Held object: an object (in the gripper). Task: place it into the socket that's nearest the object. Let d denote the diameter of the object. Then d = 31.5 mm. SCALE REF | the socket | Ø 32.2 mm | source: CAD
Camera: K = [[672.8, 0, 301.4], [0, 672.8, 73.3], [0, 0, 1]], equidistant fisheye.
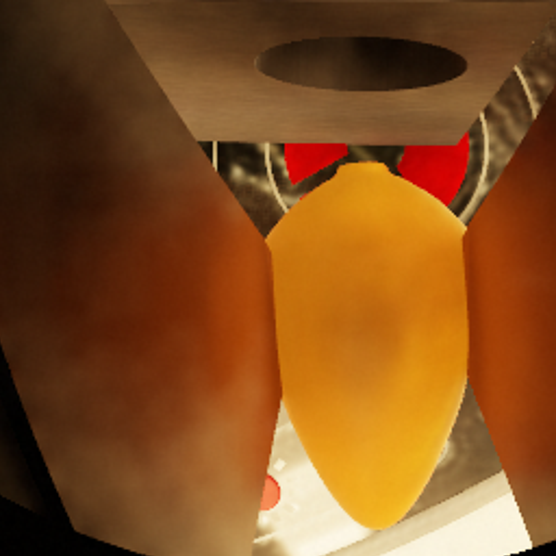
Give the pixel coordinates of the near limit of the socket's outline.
(361, 36)
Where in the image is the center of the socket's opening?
(360, 68)
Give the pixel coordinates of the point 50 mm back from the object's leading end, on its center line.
(379, 487)
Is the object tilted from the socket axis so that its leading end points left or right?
Left
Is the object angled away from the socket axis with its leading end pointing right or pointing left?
Left
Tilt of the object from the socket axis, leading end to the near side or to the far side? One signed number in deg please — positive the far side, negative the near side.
0
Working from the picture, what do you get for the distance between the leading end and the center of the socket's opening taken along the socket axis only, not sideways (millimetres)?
14.2 mm
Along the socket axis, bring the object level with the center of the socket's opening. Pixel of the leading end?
(363, 71)
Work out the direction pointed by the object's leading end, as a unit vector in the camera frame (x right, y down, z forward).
[-0.05, -0.97, 0.25]
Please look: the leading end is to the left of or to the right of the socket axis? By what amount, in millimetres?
Right, 0.3 mm
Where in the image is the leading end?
(361, 163)
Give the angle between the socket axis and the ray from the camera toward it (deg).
75°
